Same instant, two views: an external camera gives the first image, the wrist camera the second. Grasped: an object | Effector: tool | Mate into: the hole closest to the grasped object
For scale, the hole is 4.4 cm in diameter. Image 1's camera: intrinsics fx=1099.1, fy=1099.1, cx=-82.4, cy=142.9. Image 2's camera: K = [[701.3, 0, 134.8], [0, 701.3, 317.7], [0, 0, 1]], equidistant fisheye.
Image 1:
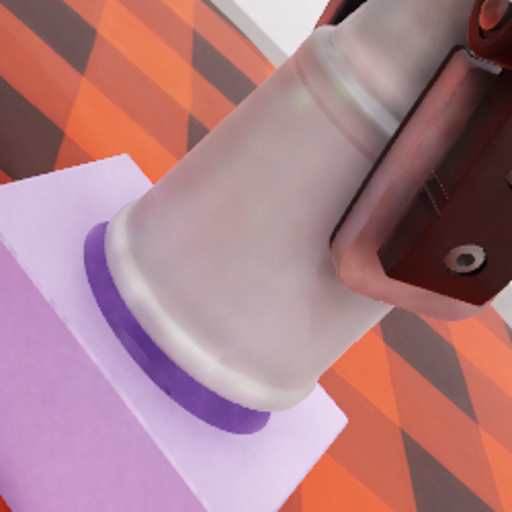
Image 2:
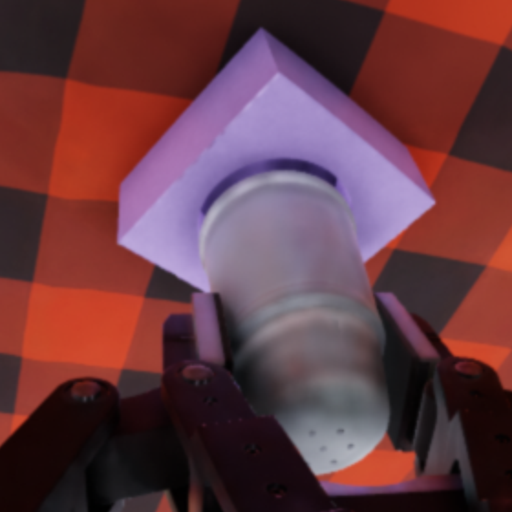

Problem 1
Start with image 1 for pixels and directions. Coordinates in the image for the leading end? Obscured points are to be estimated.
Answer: (204, 306)
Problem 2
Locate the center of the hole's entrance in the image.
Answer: (179, 321)
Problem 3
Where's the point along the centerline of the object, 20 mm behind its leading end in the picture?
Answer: (284, 230)
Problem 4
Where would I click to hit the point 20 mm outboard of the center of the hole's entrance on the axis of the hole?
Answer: (264, 253)
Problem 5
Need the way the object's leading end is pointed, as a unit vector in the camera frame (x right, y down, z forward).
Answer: [-0.51, 0.68, 0.52]
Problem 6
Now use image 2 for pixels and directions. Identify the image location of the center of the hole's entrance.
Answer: (275, 224)
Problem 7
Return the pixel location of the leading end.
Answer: (277, 238)
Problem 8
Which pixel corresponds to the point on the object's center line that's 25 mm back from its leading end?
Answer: (291, 295)
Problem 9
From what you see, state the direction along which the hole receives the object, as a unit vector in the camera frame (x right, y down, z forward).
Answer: [0.01, -0.71, 0.70]
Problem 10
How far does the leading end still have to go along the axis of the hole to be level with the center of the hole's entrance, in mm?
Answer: 5.6 mm
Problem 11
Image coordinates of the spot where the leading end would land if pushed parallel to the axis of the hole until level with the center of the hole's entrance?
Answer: (274, 225)
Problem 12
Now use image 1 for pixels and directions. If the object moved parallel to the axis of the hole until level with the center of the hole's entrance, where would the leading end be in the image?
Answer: (181, 324)
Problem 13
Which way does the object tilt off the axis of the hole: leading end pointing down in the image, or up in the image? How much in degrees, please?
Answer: down, 4 deg
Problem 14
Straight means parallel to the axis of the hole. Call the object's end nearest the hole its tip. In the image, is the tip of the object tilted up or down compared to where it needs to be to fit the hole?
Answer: down
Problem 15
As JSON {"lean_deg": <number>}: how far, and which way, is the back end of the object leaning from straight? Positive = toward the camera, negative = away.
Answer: {"lean_deg": 4}
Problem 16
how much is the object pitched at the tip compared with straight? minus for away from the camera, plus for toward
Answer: -4°
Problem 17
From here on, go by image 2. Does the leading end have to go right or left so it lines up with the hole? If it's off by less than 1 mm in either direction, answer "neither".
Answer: neither
